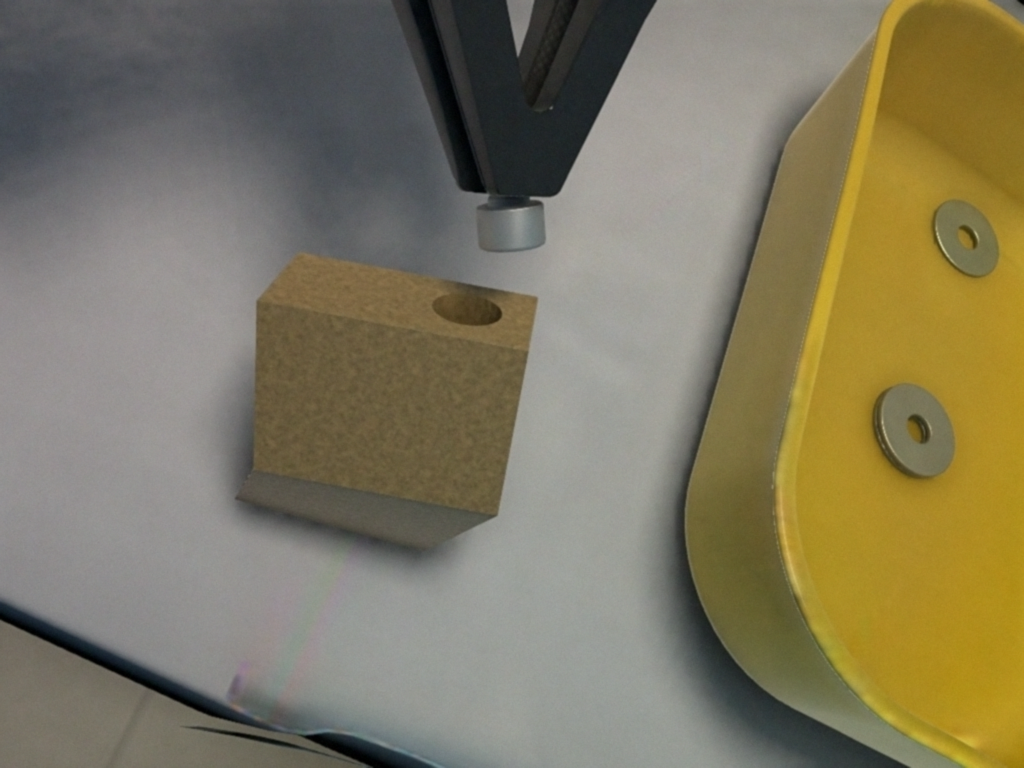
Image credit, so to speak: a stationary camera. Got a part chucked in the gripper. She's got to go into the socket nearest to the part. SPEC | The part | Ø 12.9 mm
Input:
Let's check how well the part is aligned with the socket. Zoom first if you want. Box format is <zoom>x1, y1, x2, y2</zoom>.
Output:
<zoom>380, 150, 590, 360</zoom>
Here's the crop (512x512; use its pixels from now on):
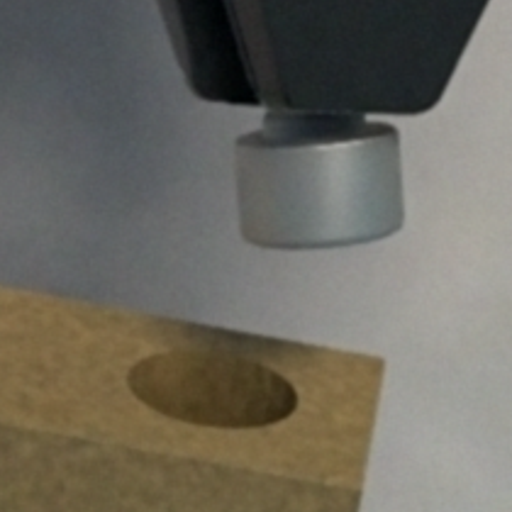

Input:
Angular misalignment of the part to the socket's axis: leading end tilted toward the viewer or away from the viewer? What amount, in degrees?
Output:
Toward, 11°

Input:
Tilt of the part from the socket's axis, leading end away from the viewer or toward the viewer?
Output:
Toward

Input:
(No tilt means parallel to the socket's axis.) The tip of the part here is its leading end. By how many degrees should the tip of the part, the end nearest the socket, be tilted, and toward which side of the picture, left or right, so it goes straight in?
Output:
14° to the left

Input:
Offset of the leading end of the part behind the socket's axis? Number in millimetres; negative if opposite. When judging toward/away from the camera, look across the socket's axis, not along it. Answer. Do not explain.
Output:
2.7

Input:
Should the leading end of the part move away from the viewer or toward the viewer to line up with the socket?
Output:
Toward

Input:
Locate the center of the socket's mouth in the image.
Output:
(212, 388)

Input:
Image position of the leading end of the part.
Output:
(323, 235)

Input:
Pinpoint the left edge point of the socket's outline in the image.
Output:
(126, 374)

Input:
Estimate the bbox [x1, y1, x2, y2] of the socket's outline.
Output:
[126, 350, 298, 429]

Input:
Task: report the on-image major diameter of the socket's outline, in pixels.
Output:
174 px

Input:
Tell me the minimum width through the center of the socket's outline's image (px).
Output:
75 px

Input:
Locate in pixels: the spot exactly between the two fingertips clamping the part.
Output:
(305, 105)

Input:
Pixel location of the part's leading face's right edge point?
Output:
(405, 228)

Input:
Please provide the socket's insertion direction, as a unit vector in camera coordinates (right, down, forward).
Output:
[-0.16, 0.86, 0.49]

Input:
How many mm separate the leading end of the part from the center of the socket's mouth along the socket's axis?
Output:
13.3 mm

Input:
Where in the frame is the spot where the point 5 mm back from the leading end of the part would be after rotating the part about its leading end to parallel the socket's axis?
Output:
(333, 175)

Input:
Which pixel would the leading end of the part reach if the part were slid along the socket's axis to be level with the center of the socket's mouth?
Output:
(297, 387)

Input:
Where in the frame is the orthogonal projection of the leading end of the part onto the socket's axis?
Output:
(235, 234)
